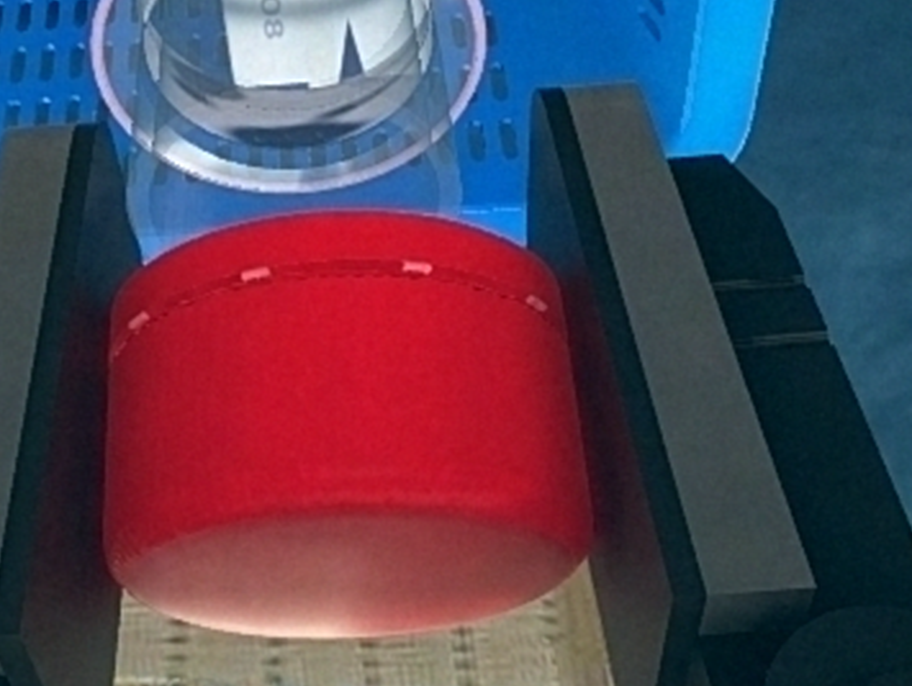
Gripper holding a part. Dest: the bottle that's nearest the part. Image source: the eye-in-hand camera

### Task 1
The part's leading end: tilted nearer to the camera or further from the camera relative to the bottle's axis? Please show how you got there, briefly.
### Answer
If it were straight, the part would be seen about 52° from end-on
It's seen about 65° from end-on
Its tail end leans 65 - 52 = 13° further from the camera, so its leading end points nearer to the camera
=> nearer

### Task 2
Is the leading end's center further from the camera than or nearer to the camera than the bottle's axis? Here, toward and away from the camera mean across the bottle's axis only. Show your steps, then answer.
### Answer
Leading end at [336, 319], bottle at [294, 204]
Gap along the axis ≈ 9.8 mm
Pushed straight on, it lands at [329, 211]
Its miss has a component of 8.6 px further from the camera
Scale that way ≈ 9.17 px/mm
Offset = 8.6 / 9.17 = 0.9 mm
=> further
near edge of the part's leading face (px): [332, 208]
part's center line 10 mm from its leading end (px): [343, 466]
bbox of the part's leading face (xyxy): [113, 208, 559, 405]
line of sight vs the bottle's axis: 48°
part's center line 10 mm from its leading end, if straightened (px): [344, 450]
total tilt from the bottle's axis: 13°
